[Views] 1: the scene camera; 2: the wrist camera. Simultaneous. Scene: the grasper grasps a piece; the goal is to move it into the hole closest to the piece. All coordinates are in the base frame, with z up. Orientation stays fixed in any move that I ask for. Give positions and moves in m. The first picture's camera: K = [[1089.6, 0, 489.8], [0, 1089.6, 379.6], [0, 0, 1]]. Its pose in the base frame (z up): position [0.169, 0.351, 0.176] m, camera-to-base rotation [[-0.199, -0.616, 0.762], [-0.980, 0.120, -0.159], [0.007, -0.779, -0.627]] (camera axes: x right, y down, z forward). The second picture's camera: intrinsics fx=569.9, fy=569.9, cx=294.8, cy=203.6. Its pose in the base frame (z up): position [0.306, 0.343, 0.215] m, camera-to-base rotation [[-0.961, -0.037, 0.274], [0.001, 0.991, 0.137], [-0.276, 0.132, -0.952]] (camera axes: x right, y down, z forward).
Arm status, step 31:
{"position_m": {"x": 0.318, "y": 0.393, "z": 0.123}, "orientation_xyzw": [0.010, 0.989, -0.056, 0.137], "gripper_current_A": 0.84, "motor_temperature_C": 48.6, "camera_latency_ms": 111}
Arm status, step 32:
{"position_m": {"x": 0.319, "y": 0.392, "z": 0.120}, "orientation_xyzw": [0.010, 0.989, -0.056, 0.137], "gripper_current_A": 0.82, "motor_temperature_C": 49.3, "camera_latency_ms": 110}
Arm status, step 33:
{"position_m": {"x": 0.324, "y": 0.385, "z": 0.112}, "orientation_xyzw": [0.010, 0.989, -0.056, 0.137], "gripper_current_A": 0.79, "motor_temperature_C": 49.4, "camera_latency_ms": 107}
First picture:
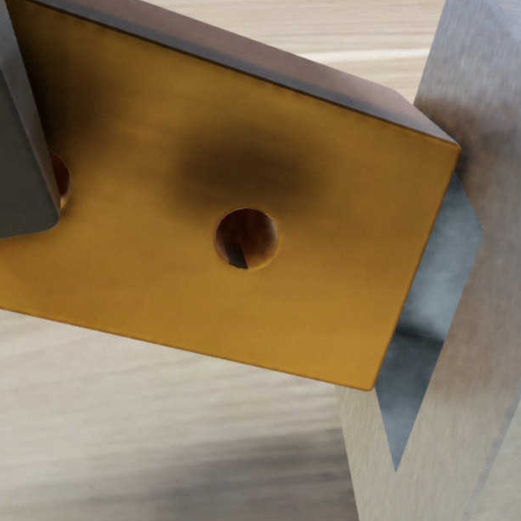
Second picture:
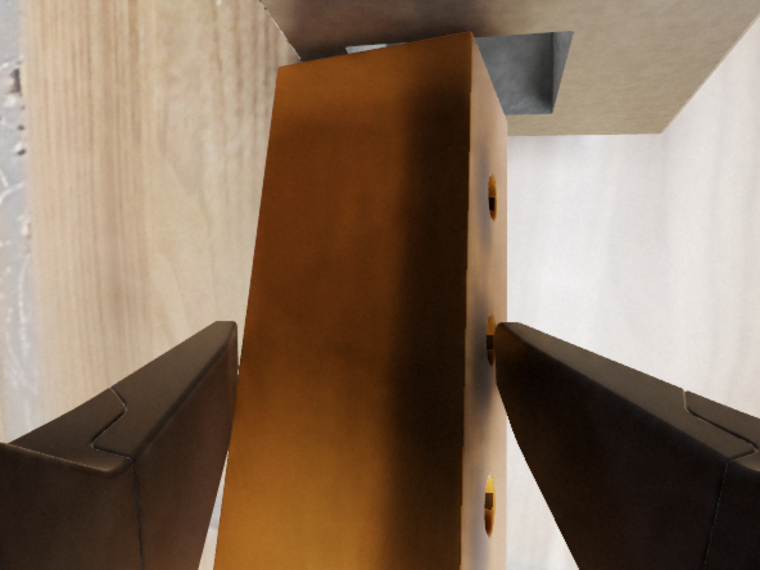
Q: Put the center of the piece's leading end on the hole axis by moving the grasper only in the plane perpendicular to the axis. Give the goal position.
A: {"x": 0.311, "y": 0.385, "z": 0.111}
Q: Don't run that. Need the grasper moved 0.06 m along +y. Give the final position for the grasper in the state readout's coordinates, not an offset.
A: {"x": 0.324, "y": 0.445, "z": 0.112}
